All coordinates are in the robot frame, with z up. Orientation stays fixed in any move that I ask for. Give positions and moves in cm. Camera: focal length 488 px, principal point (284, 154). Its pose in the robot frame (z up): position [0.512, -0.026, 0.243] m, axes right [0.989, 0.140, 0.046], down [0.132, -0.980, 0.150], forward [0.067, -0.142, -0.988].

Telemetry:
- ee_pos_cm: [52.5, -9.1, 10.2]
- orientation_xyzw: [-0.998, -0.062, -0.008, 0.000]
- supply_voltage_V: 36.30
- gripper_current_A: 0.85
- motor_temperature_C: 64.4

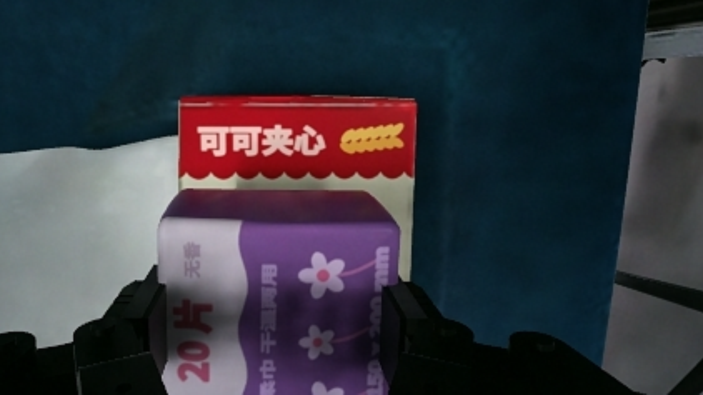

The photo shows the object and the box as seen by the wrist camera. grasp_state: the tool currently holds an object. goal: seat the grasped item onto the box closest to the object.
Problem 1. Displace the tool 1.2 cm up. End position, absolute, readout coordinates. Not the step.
[52.5, -9.1, 11.4]

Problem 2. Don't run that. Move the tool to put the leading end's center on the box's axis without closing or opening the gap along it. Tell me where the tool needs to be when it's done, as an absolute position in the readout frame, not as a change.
[53.7, -9.7, 10.2]
